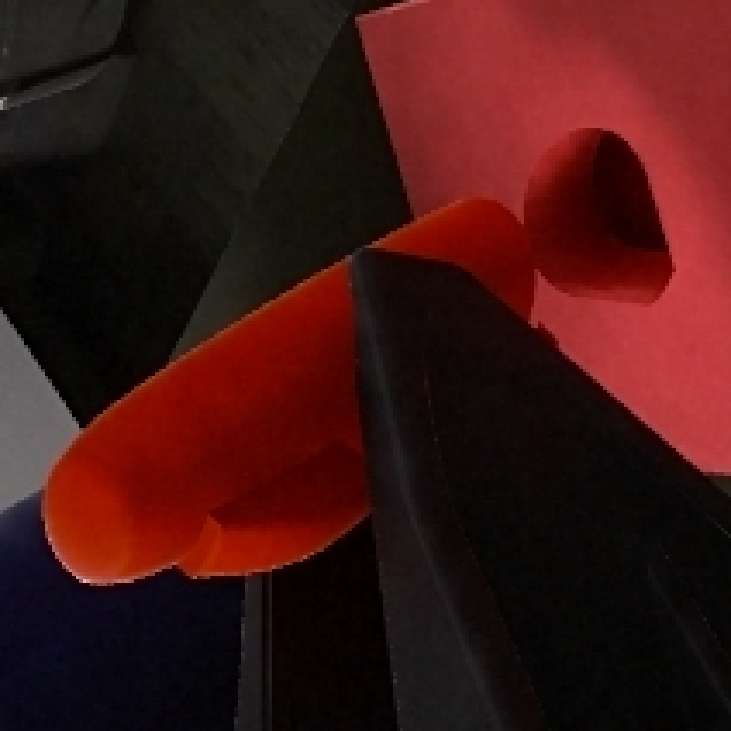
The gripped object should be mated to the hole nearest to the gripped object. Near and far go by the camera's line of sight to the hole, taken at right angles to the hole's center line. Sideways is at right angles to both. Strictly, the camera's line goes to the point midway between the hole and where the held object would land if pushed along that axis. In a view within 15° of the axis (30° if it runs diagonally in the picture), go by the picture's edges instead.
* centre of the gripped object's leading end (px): [477, 291]
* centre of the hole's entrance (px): [591, 219]
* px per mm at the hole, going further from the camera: 5.9
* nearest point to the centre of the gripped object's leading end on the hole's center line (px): [476, 290]
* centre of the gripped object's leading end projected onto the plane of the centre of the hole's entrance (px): [592, 220]
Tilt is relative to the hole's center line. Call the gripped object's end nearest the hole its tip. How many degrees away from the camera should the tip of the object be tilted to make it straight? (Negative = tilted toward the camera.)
-4°
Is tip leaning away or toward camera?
away
